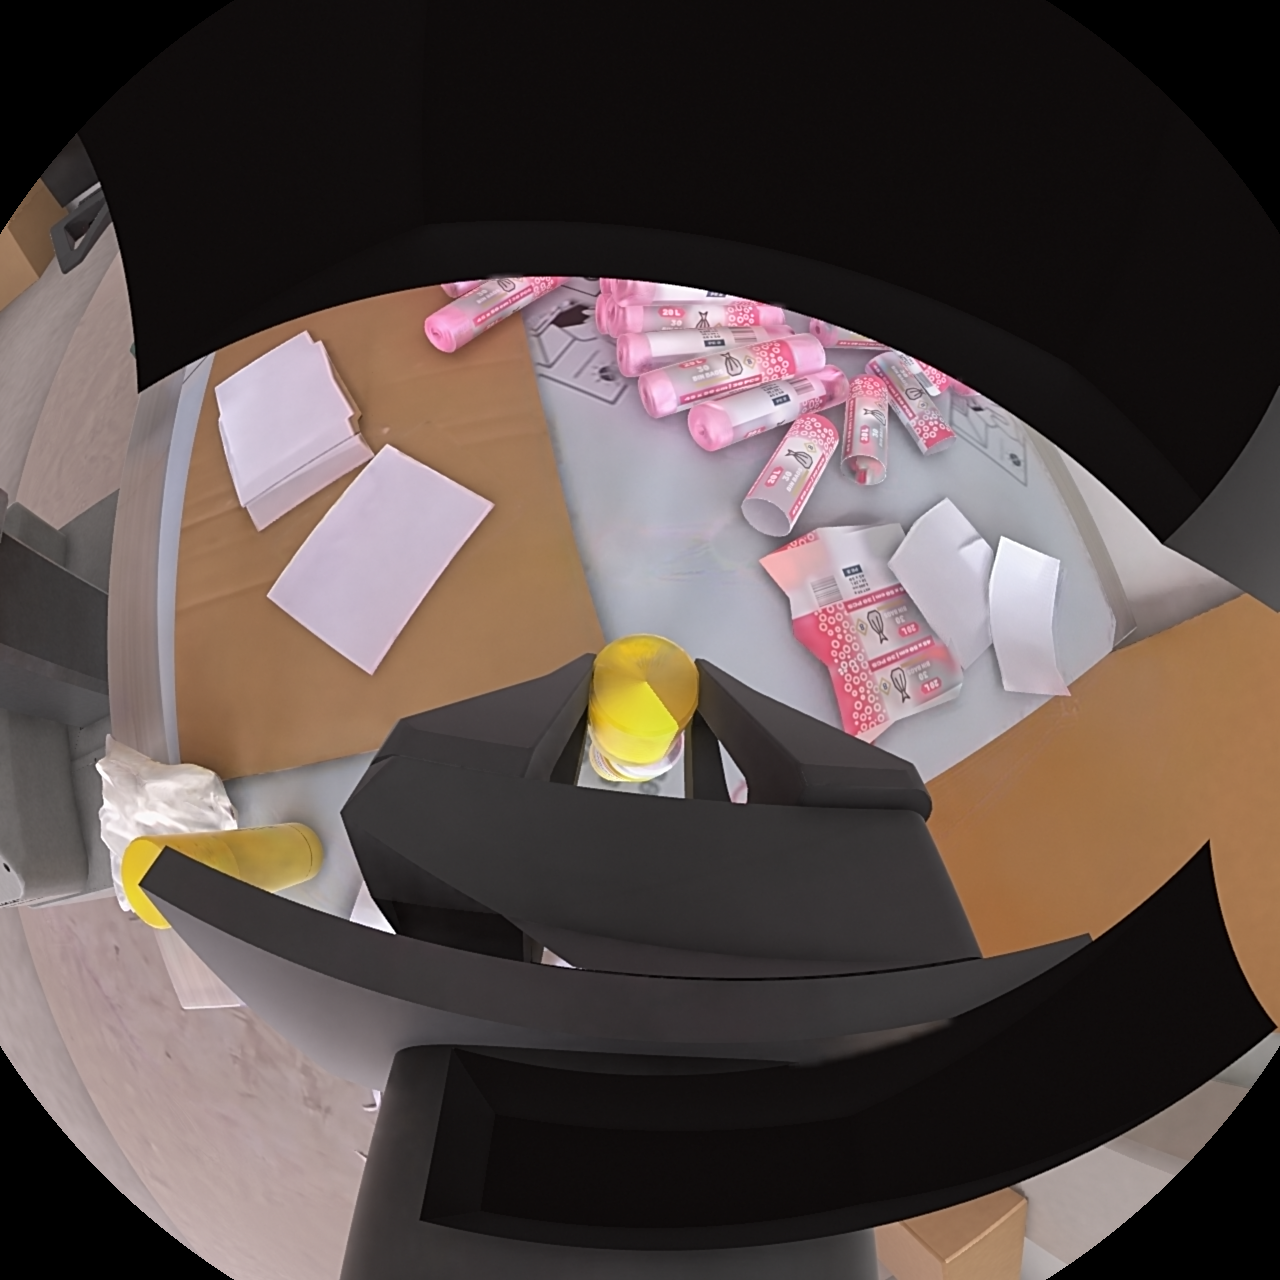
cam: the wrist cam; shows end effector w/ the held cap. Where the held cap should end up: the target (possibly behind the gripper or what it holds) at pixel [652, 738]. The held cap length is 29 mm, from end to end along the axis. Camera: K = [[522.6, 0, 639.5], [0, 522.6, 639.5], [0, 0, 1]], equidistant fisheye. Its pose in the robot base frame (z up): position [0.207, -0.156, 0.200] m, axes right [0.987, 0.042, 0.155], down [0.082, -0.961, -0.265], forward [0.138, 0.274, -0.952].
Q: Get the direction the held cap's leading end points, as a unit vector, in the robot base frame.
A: [0.06, -0.21, -0.98]

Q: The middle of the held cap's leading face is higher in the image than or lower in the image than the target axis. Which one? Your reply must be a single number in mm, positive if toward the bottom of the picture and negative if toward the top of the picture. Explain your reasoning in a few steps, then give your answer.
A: Leading end at [634, 722], target at [652, 738]
Gap along the axis ≈ 5.3 mm
Pushed straight on, it lands at [631, 724]
Its miss has a component of 13.8 px toward the top of the picture
Scale that way ≈ 3.45 px/mm
Offset = 13.8 / 3.45 = 4.0 mm
Answer: -4.0

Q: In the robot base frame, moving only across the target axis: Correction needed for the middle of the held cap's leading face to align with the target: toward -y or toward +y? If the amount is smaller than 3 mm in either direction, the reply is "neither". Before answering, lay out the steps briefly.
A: Move to the right ≈ 6.1 mm, along [1.00, 0.04, 0.00]
Move toward the bottom of the picture ≈ 4.0 mm, along [0.04, -1.00, 0.00]
y: 6.1 × 0.04 + 4.0 × -1.0 = -3.8 mm
Answer: -y

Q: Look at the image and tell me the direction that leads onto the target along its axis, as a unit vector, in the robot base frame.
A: [0.00, 0.00, -1.00]

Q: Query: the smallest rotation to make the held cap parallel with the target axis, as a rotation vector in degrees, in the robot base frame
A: [12, 3, 0]

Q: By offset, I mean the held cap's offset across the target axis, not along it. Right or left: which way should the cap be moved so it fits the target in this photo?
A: right

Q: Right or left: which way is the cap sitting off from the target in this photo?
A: left

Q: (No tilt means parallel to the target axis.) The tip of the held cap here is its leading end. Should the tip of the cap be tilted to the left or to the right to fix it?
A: The tip should be tilted to the left.

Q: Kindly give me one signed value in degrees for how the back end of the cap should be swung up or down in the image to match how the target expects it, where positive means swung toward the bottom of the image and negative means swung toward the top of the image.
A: +12°
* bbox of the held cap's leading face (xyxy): [588, 680, 680, 767]
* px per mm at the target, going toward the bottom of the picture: 3.4
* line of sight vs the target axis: 11°
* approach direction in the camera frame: [-0.16, 0.26, 0.95]
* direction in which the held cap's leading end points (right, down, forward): [-0.10, 0.47, 0.88]
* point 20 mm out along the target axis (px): [666, 732]
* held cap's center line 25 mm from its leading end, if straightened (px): [650, 710]
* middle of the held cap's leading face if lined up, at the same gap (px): [656, 737]
